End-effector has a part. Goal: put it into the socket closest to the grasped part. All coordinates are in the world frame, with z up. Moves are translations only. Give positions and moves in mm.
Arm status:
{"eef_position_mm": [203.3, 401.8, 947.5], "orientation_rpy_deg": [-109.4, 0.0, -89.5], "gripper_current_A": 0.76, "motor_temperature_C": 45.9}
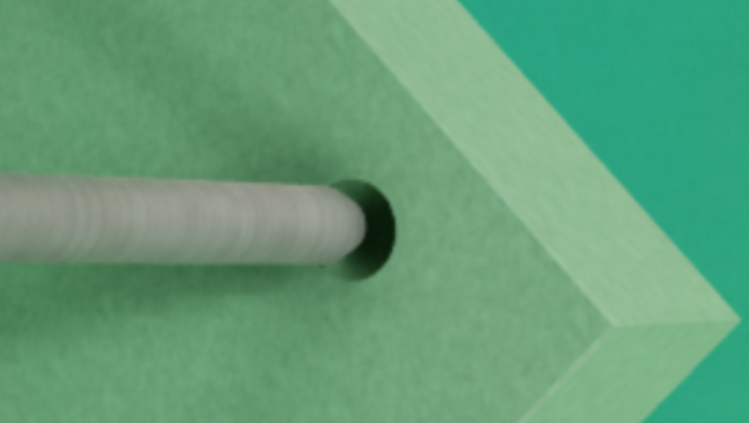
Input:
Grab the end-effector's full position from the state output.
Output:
[203.3, 401.8, 947.5]
